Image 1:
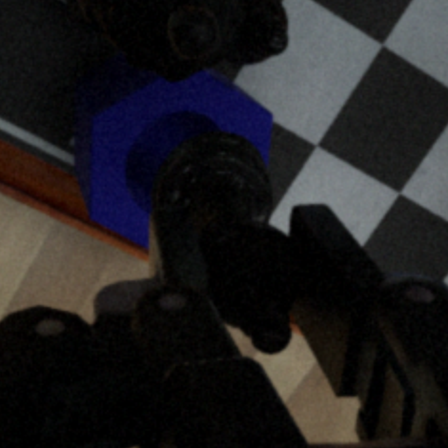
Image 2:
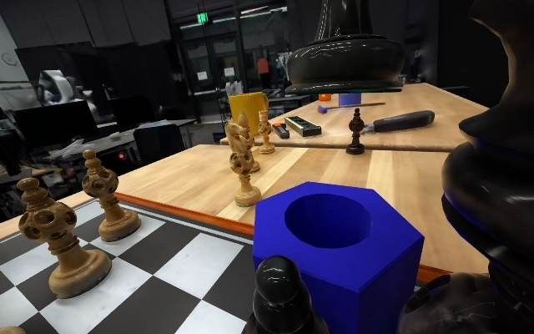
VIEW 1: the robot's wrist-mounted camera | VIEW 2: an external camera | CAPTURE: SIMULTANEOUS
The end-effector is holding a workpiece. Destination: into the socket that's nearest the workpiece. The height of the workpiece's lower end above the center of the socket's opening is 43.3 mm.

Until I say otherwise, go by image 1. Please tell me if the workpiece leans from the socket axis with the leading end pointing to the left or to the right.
right
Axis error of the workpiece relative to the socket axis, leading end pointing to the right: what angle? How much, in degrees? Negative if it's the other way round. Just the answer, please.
+5
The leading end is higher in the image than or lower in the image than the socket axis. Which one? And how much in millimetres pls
7.7 mm higher
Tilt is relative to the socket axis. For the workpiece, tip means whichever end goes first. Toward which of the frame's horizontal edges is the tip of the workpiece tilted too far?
Toward the top edge
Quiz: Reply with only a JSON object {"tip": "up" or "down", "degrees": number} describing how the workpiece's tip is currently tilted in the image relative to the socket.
{"tip": "up", "degrees": 2}
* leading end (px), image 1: x=212, y=191
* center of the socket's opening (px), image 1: x=180, y=167
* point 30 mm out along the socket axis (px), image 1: x=205, y=203
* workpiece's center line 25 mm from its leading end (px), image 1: x=229, y=234
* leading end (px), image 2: x=336, y=93
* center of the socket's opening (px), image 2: x=323, y=215
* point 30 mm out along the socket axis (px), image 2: x=322, y=137
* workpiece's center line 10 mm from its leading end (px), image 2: x=340, y=50
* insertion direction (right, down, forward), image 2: [0.12, 0.92, 0.37]
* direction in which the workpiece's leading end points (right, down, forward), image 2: [0.02, 0.94, 0.33]
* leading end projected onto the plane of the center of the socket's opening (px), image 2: x=335, y=228
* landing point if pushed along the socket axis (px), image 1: x=175, y=142
